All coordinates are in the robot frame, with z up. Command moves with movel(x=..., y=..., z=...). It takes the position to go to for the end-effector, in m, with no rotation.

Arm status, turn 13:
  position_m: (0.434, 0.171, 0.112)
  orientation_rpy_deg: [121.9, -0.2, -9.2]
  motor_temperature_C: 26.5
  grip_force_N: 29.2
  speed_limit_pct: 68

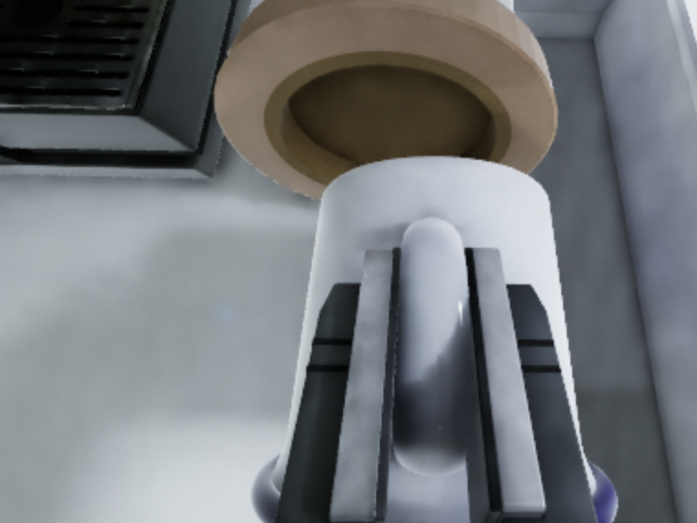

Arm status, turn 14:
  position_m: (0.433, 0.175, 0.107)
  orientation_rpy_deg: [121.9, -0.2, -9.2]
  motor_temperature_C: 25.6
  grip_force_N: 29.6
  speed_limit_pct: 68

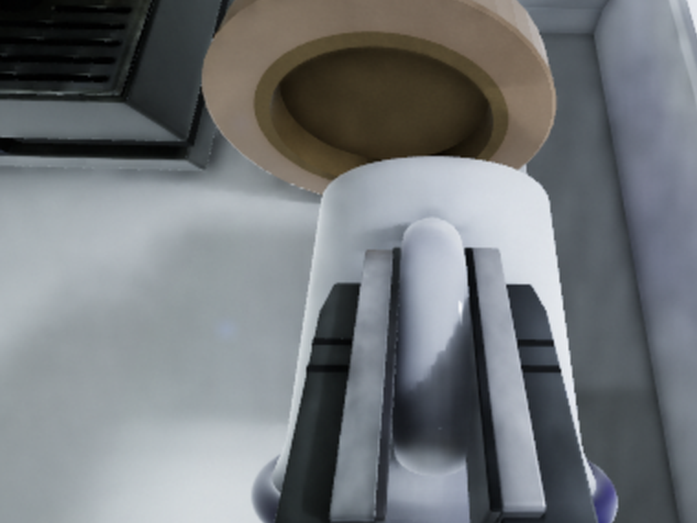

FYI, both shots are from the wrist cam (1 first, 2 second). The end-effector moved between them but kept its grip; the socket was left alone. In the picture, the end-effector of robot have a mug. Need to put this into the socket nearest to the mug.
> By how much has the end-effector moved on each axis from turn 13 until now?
(-0.001, 0.004, -0.005)

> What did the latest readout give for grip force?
29.6 N
